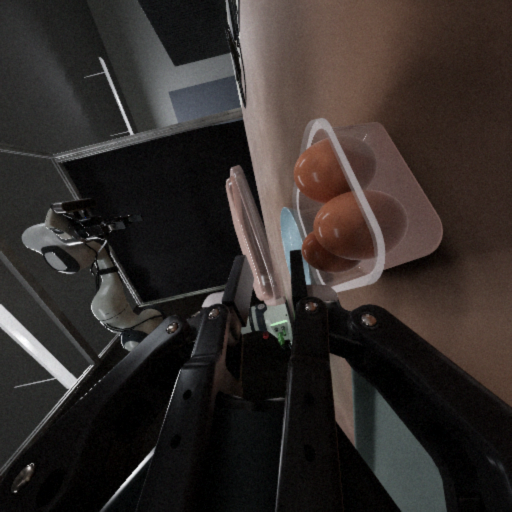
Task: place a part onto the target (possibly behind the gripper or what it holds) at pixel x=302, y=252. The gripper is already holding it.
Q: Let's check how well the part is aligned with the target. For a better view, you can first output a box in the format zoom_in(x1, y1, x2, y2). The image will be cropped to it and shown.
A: zoom_in(160, 120, 390, 350)
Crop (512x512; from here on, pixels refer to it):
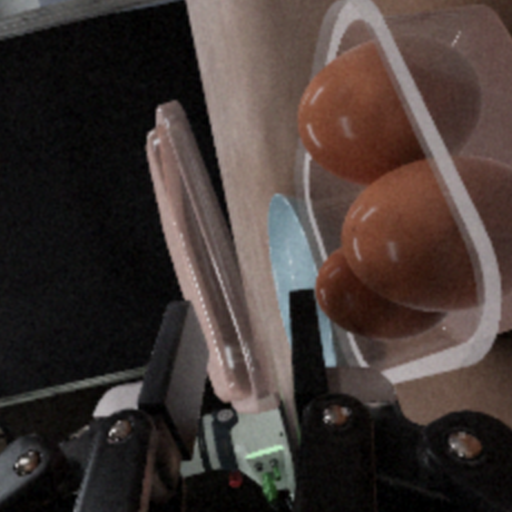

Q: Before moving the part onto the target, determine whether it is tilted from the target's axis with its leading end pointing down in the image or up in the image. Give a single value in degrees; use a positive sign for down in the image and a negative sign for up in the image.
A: -4.3

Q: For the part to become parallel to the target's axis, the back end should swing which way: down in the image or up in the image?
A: Up
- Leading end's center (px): (216, 278)

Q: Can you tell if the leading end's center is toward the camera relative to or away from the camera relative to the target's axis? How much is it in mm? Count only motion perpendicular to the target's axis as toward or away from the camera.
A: Can't tell exactly from this view: somewhere between 5.0 mm away and 19.0 mm away. A closer look or another angle would help.
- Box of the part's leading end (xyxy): [167, 64, 295, 410]

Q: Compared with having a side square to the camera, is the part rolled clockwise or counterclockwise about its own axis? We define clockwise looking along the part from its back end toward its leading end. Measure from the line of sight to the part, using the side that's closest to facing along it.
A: Counterclockwise
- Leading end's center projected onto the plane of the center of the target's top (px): (304, 258)
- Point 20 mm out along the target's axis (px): (264, 307)
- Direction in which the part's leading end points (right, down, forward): [0.95, -0.29, 0.11]
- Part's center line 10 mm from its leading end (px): (191, 285)
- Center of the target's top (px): (318, 295)

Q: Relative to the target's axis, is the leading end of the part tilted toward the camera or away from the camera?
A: Away

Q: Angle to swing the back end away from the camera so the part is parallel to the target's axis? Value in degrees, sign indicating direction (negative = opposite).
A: 7.6
